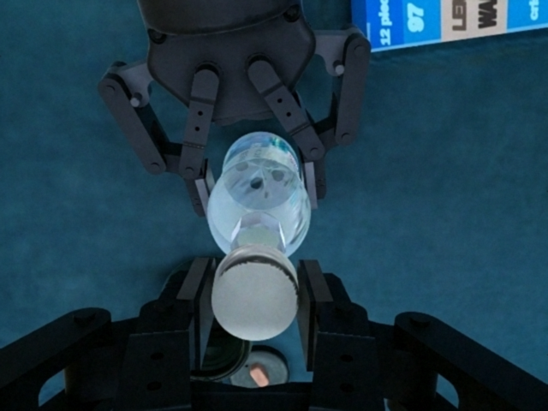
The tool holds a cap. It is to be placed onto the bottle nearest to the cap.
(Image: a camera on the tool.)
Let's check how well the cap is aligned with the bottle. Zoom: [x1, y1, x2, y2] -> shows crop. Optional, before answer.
[150, 180, 330, 360]
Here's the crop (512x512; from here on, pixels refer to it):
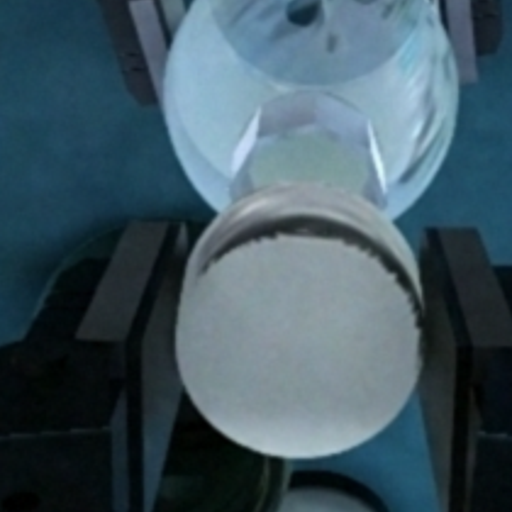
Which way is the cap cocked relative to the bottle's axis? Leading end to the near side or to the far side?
far side
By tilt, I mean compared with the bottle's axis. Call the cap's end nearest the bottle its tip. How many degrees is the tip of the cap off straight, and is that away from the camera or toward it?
6.3°, away from the camera
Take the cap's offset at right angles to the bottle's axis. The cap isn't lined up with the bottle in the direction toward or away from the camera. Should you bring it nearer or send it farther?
Farther
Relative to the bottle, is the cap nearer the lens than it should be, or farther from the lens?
Nearer
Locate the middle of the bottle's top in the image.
(307, 197)
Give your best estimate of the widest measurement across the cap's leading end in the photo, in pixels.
224 px
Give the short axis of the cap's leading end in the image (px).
209 px
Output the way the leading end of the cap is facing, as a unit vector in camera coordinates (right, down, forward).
[-0.03, -0.22, 0.98]
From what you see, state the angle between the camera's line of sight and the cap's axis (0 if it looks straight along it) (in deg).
22.5 deg
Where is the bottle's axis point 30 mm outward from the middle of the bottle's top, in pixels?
(303, 289)
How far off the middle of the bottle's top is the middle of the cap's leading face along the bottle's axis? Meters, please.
0.0338 m
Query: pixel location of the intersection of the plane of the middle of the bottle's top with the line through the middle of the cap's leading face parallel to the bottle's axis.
(306, 182)
